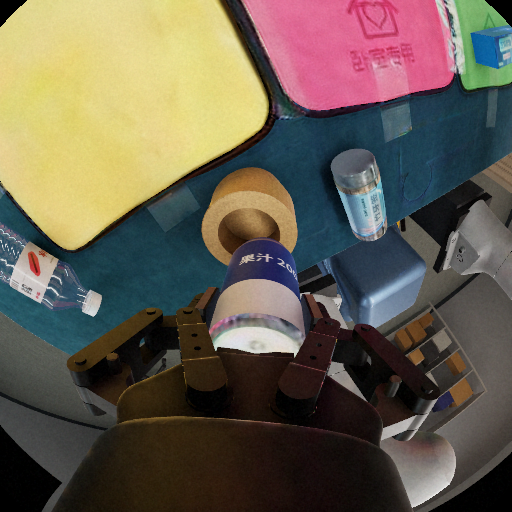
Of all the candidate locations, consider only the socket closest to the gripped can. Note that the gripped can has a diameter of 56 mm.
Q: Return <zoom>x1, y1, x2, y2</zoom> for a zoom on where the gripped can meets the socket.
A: <zoom>120, 140, 400, 420</zoom>
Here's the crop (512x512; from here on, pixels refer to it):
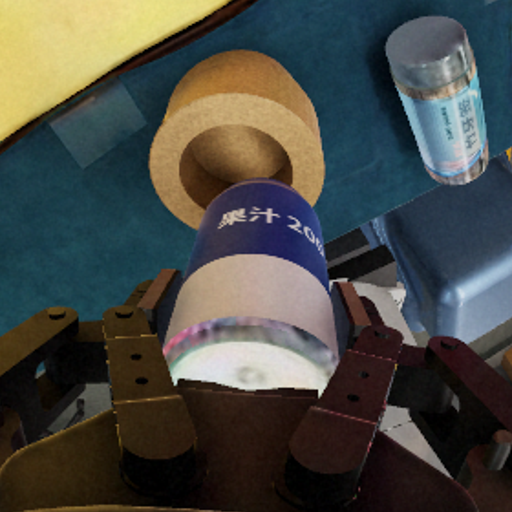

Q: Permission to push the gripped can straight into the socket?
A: Not yet. Tilt the gripped can's back end 10 degrees away from the camera, pivoting on its leading end. Move the gripped can 14.9 mm left and 14.3 mm towards the camera. Then push it straight in.

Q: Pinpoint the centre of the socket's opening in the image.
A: (235, 175)

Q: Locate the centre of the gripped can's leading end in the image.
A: (261, 224)

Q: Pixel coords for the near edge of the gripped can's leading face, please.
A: (267, 178)

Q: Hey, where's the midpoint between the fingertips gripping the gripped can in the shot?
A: (255, 303)

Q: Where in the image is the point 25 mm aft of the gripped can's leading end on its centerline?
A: (258, 253)

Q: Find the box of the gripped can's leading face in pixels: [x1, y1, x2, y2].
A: [210, 177, 312, 265]

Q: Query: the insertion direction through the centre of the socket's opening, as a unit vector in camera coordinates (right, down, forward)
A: [0.06, -0.63, 0.77]

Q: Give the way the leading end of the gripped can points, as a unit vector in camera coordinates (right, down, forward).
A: [0.06, -0.48, 0.87]

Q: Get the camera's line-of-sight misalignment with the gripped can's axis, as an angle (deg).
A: 31

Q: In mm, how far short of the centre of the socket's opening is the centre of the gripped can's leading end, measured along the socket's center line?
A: 18.3 mm

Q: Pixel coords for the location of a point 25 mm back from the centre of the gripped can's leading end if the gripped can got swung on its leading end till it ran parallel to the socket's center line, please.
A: (258, 261)

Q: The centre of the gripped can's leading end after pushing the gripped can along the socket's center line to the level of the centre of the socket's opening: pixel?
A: (262, 201)
